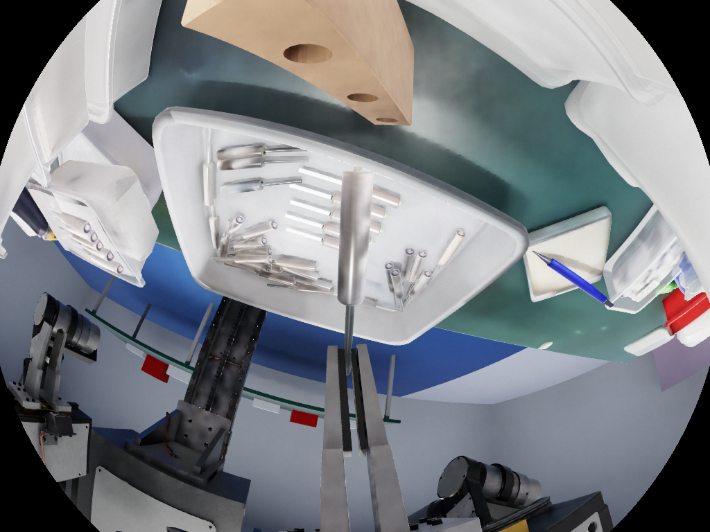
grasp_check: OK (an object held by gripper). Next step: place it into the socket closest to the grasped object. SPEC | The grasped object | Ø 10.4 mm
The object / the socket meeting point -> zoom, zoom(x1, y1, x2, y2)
zoom(220, 10, 500, 290)
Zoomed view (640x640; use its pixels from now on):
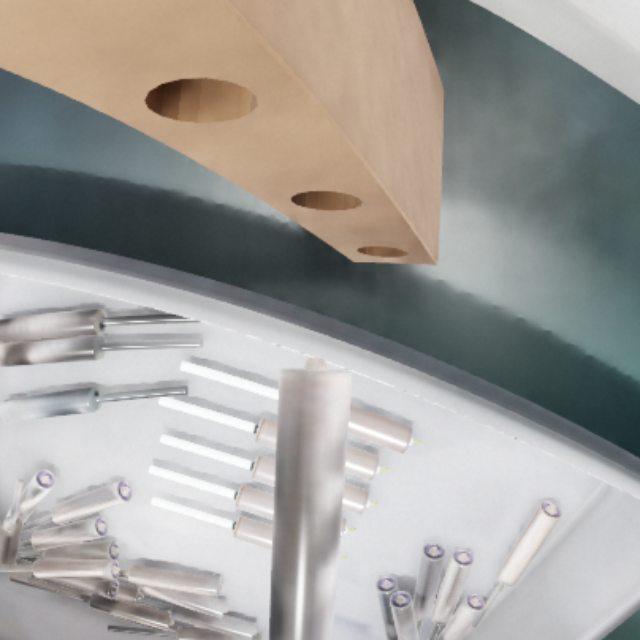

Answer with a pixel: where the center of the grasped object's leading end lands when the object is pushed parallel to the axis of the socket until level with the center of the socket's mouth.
[326, 184]

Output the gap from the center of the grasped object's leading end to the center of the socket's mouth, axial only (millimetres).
27

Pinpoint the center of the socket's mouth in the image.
[326, 201]

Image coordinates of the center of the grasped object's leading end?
[316, 357]

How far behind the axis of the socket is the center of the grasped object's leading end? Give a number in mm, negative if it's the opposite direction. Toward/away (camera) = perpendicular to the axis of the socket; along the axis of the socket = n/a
-9

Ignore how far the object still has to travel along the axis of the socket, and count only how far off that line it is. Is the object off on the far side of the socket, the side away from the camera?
No

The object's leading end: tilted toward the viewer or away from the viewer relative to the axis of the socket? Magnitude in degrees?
1° toward

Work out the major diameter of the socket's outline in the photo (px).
71

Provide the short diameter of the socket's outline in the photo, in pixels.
19

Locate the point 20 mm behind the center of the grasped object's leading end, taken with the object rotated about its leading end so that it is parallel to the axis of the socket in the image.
[309, 490]

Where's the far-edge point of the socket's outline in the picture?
[325, 210]
